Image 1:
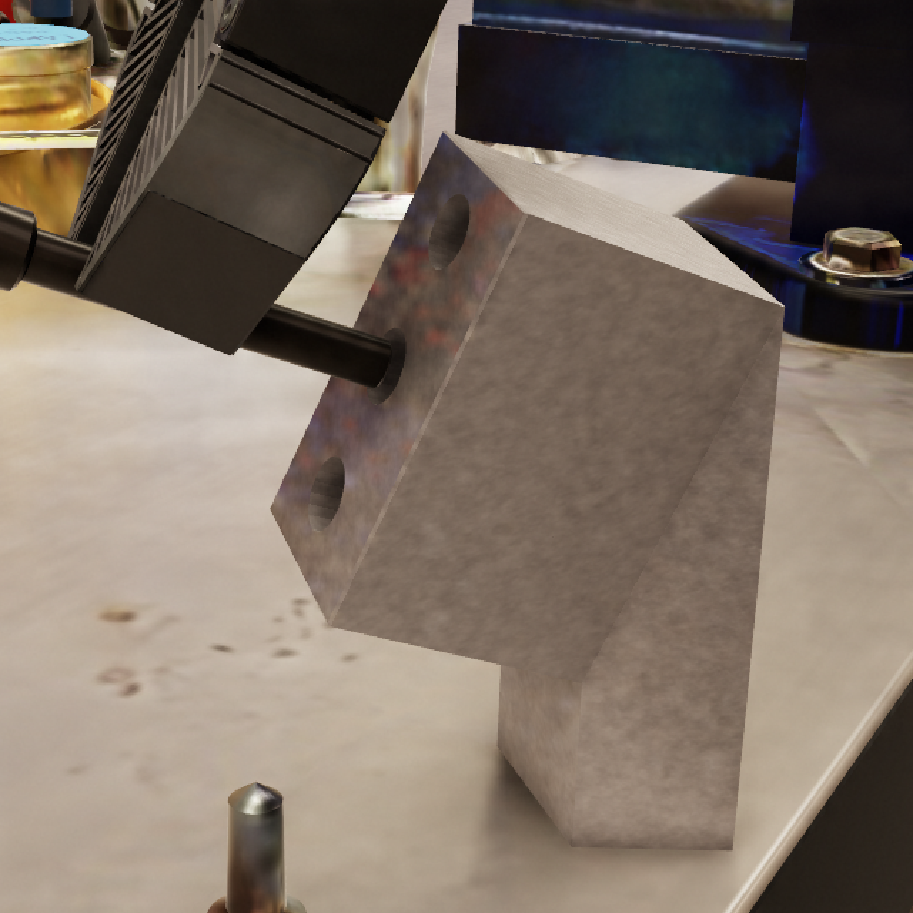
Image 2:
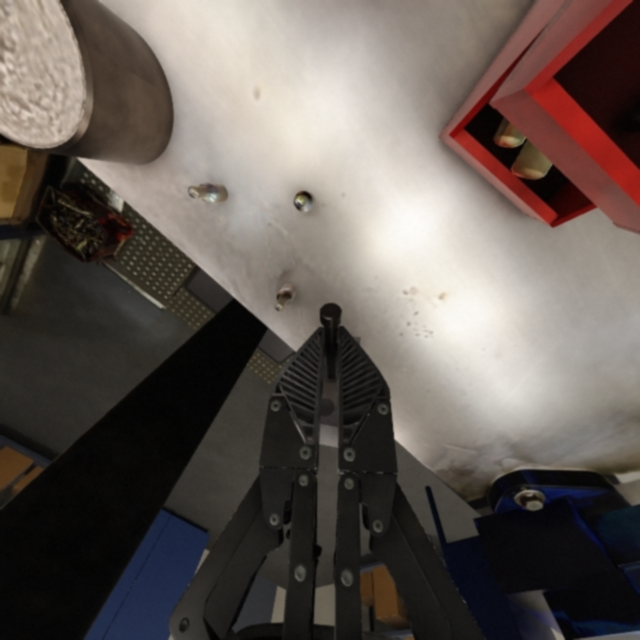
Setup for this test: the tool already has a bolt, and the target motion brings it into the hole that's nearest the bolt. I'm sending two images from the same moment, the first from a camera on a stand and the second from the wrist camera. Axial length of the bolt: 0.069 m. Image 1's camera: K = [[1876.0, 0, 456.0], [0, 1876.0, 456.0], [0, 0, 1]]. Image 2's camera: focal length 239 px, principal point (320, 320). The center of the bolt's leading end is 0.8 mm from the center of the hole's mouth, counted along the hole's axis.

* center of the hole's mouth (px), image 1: (386, 366)
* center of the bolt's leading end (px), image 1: (382, 364)
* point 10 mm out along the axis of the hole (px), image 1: (332, 349)
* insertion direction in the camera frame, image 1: [0.85, 0.24, 0.47]
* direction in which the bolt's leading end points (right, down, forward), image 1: [0.88, 0.26, 0.41]
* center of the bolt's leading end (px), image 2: (331, 374)
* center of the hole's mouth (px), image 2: (331, 375)
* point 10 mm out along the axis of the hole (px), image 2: (330, 368)
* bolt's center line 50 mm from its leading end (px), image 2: (331, 332)
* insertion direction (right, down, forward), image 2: [0.12, 0.66, 0.74]
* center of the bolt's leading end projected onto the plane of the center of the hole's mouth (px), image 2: (331, 375)
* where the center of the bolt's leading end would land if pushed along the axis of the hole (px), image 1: (386, 365)
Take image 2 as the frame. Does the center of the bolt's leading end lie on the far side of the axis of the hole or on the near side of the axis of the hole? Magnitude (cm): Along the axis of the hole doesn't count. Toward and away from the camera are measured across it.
near side, 0.01 cm
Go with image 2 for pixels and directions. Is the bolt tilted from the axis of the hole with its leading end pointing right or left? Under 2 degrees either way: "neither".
left
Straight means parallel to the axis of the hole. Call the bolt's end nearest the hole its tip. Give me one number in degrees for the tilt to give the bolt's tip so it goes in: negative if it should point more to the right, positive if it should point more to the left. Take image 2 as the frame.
-4°
